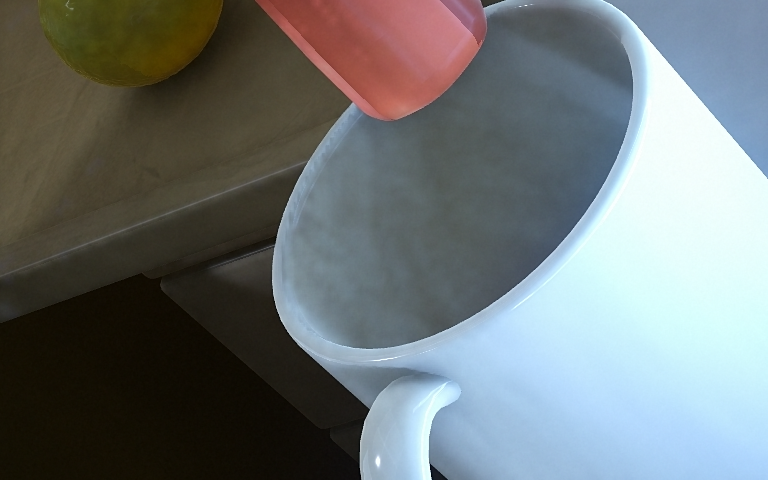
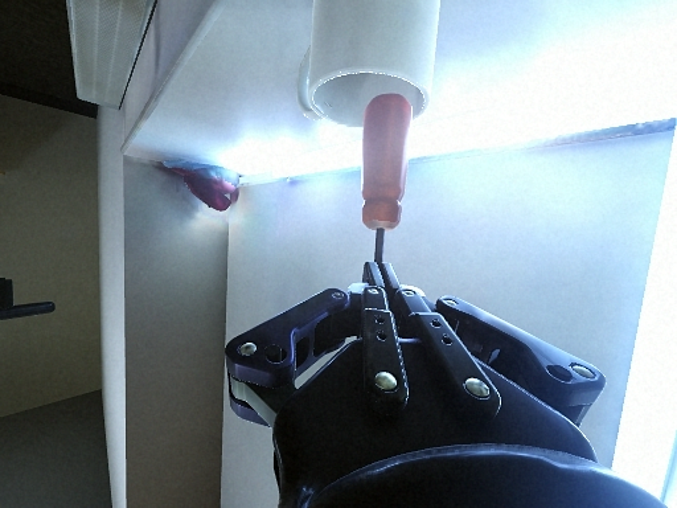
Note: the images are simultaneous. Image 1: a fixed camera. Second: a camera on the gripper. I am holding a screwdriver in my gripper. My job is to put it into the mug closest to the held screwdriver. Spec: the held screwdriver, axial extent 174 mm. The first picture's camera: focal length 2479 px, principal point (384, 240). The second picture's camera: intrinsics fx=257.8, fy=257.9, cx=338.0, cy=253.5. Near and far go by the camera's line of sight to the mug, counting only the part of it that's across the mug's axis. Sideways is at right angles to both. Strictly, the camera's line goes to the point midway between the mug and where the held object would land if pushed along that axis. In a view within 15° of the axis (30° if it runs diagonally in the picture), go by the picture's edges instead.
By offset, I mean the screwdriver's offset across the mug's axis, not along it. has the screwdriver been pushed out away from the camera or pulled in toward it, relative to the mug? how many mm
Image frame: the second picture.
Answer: pulled in toward the camera, 16.7 mm
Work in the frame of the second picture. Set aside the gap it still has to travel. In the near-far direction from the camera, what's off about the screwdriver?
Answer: It's too near the camera.
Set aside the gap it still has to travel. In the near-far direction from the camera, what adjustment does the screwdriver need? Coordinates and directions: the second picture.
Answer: Move it farther from the camera.
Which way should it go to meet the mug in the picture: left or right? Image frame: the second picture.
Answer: Left
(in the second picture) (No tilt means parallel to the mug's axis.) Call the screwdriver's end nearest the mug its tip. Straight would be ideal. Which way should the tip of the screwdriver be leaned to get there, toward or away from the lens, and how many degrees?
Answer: Toward the lens, 10.7°
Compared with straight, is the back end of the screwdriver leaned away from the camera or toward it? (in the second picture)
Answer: Toward the camera
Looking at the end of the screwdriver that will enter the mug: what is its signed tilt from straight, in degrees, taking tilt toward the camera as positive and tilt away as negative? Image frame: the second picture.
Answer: -10.7°
